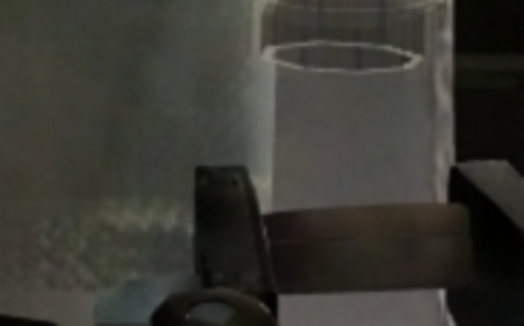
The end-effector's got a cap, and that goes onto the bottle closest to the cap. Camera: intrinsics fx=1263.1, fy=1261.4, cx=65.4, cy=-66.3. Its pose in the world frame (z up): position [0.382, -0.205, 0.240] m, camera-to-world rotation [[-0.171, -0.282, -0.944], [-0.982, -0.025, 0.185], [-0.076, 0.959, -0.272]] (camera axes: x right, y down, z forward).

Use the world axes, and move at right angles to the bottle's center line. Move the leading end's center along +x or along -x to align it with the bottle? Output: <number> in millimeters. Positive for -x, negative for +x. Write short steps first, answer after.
Move right ≈ -2.5 mm, along [0.04, -1.00, 0.00]
Move to the far side ≈ -1.7 mm, along [-1.00, -0.04, 0.00]
x: -2.5 × 0.04 + -1.7 × -1.0 = 1.6 mm
=> -1.6

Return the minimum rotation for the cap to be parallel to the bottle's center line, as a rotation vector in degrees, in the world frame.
[-7, 1, 0]

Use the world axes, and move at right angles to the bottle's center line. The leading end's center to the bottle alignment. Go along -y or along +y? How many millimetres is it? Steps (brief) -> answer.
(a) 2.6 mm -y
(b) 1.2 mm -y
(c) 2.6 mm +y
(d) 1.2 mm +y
Move right ≈ -2.5 mm, along [0.04, -1.00, 0.00]
Move to the far side ≈ -1.7 mm, along [-1.00, -0.04, 0.00]
y: -2.5 × -1.0 + -1.7 × -0.04 = 2.6 mm
=> c

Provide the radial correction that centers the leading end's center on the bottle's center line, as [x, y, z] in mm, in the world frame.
[1.6, 2.5, 0.0]

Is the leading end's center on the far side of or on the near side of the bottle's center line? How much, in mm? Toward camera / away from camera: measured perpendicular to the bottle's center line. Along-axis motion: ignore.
far side, 1.7 mm

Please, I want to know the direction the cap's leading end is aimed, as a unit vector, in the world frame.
[0.02, 0.11, -0.99]

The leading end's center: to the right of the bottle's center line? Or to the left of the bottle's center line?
right

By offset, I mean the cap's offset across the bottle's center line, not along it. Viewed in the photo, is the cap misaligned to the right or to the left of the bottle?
Right

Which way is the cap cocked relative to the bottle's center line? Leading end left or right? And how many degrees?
left, 7°
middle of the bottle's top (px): (340, 58)
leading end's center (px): (357, 211)
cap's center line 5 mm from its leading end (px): (362, 252)
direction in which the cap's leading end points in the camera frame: [-0.04, -0.96, 0.27]
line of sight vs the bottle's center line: 79°
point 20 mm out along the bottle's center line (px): (337, 216)
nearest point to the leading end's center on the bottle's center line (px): (337, 209)
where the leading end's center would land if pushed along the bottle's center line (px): (359, 61)
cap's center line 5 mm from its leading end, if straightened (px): (357, 252)
